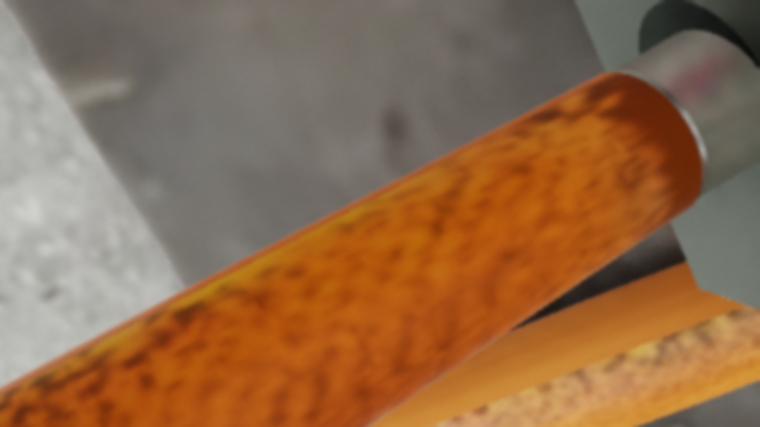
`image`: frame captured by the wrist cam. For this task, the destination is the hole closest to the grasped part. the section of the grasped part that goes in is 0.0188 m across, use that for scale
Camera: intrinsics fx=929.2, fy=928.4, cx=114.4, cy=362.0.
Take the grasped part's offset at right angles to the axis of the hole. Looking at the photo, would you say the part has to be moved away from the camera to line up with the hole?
Yes

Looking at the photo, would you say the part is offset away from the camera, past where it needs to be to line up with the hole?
No

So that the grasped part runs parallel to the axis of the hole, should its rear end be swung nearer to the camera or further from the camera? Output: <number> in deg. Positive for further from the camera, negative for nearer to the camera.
5

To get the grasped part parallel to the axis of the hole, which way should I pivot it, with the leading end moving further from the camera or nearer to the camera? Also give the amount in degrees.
nearer, 5°

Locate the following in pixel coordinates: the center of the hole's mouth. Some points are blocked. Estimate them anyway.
[703, 84]

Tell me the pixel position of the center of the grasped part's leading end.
[726, 92]

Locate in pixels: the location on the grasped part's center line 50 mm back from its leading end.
[347, 316]

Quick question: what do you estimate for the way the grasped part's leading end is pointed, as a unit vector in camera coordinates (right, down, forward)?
[0.86, -0.51, -0.04]

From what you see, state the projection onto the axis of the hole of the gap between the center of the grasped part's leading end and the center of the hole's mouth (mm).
5.4 mm

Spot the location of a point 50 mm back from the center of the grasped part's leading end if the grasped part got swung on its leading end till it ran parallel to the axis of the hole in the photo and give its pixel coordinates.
[343, 320]

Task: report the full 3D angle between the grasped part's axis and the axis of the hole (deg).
5°
